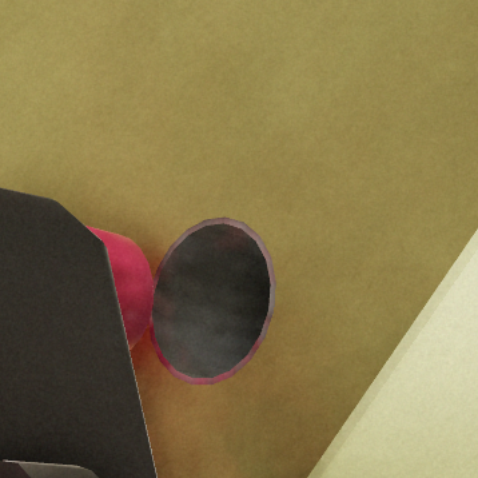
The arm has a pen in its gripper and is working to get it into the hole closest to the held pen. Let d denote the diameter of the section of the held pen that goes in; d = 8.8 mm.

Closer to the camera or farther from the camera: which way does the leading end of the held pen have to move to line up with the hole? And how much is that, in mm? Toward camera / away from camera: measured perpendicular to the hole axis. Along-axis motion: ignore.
6 mm closer
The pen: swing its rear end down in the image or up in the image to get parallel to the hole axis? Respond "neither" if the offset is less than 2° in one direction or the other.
Up
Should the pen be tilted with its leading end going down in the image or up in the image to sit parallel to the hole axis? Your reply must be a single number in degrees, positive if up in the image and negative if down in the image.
-8.3
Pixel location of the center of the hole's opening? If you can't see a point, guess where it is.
[208, 300]
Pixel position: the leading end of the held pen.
[126, 295]
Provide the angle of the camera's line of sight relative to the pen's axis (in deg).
48.7
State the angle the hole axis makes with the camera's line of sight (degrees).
44.6
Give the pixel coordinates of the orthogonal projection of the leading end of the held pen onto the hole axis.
[195, 297]
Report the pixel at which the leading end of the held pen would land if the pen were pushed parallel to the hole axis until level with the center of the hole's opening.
[139, 298]
